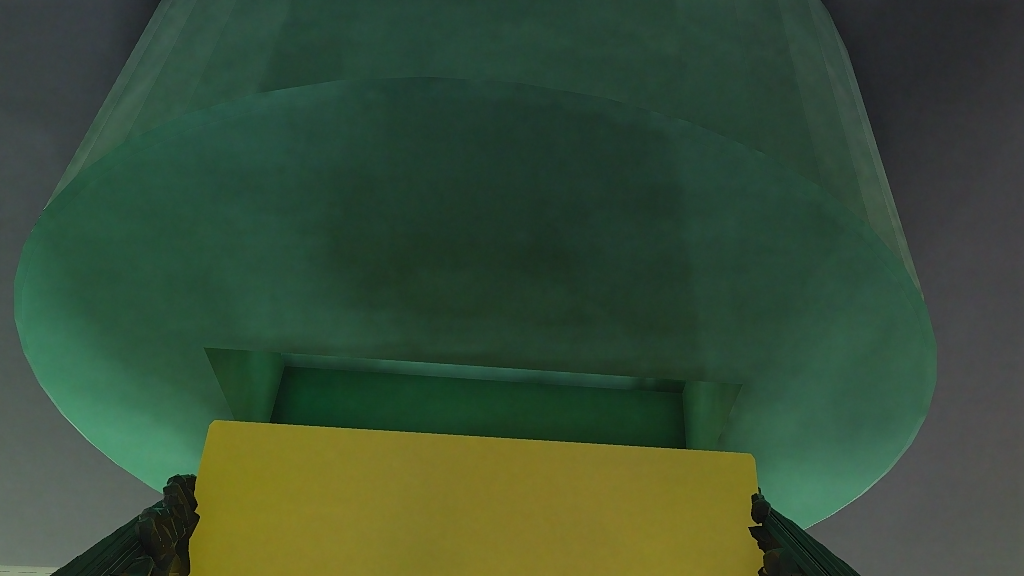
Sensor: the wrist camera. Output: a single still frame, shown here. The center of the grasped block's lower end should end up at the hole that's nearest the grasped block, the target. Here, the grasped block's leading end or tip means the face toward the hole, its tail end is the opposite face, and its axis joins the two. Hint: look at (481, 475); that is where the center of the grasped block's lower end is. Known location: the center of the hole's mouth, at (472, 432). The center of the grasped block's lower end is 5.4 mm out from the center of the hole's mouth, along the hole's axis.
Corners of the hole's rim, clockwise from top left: (203, 347), (742, 384), (690, 500), (256, 470)
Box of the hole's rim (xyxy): [203, 347, 742, 500]
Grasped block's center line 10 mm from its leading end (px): (476, 560)
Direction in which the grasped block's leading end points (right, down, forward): [0.05, -0.86, 0.52]
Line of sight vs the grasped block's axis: 71 deg
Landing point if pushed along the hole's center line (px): (485, 436)

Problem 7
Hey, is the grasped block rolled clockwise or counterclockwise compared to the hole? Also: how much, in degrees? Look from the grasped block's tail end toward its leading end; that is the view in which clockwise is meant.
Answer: Clockwise, 1 deg

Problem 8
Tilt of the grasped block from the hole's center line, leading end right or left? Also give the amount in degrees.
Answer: Left, 1 deg

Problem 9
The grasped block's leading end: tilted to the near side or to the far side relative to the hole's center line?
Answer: Near side

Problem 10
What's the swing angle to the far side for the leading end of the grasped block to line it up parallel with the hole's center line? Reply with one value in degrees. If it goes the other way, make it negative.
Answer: +8
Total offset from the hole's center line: 1.8 mm
